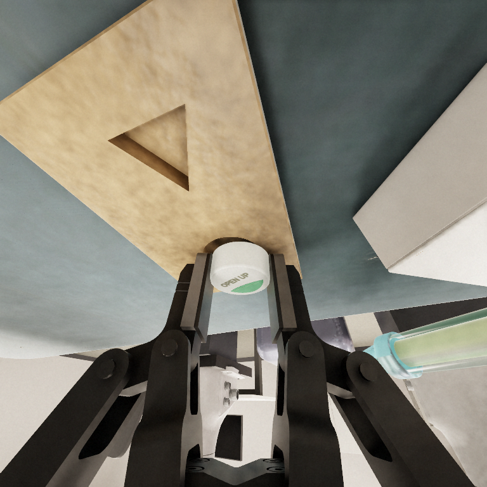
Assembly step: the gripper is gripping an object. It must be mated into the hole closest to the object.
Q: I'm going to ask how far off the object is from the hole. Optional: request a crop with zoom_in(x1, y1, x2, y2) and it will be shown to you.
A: zoom_in(180, 170, 330, 320)
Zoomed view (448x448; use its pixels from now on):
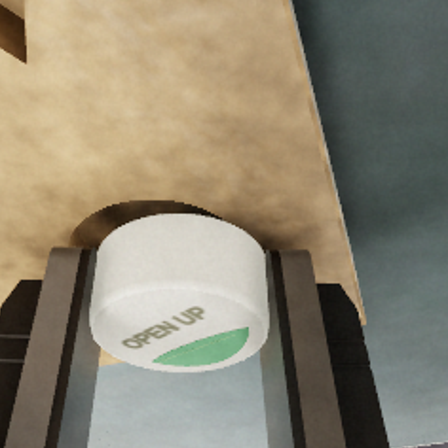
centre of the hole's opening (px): (157, 260)
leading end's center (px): (181, 267)
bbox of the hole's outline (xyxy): [67, 199, 247, 307]
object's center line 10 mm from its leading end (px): (179, 315)
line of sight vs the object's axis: 55°
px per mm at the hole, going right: 5.4
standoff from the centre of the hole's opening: 0.2 cm
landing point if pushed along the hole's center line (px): (181, 259)
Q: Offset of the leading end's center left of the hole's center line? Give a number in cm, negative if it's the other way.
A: -0.4
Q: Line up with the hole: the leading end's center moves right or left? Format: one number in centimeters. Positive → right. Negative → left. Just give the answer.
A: -0.4
